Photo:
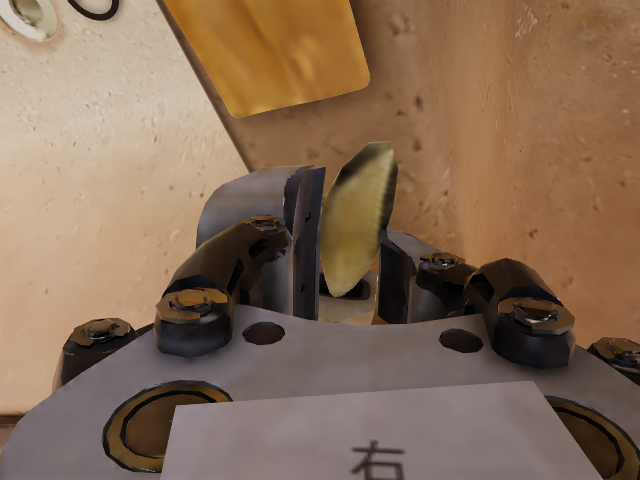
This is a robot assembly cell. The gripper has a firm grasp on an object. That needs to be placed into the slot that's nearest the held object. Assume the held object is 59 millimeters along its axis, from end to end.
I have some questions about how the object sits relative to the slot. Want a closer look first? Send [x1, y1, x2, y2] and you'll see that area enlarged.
[200, 150, 430, 380]
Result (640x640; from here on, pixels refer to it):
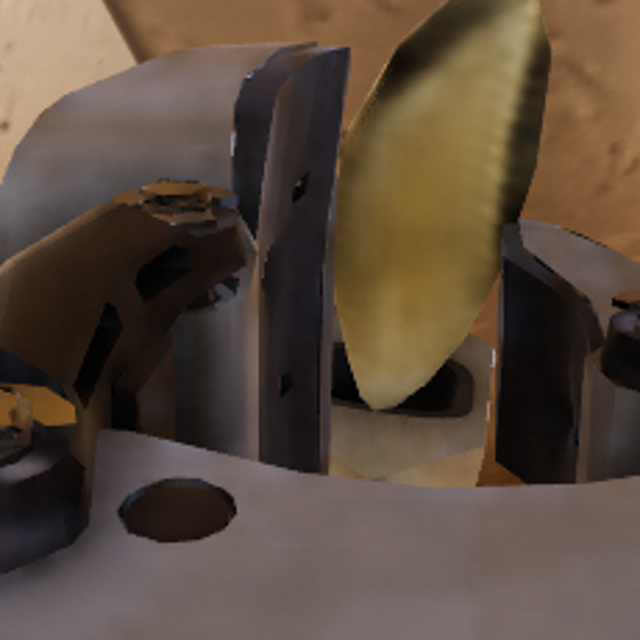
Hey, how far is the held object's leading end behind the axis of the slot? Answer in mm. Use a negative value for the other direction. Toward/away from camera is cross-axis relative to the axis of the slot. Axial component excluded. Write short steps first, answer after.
Leading end at (377,406), slot at (385,378)
Gap along the axis ≈ 1.6 mm
Pushed straight in, it lands at (376,414)
Its miss has a component of 36.4 px toward the viewer
Scale that way ≈ 6.93 px/mm
Offset = 36.4 / 6.93 = 5.3 mm
Answer: -5.3
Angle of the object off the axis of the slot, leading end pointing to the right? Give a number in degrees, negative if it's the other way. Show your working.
Leading end at (377,406)
50 mm back along its center line: (477,58)
If it were straight, that would be at (426,81)
The difference has a component of 47.4 px to the right
At about 11.2 px/mm, that's 47.4 / 11.2 = 4.2 mm
Its rear end leans asin(4.2 / 50) = 5° that way, so its leading end points to the left
Answer: -5
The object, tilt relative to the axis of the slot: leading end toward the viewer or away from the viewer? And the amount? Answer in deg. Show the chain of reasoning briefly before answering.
Leading end at (377,406)
50 mm back along its center line: (477,58)
If it were straight, that would be at (426,81)
The difference has a component of 33.2 px away from the viewer
At about 7.33 px/mm, that's 33.2 / 7.33 = 4.5 mm
Its rear end leans asin(4.5 / 50) = 5° that way, so its leading end points toward the viewer
Answer: Toward, 5°
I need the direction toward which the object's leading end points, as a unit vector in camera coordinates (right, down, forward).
[-0.16, 0.71, 0.69]
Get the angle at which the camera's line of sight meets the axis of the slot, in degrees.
36°
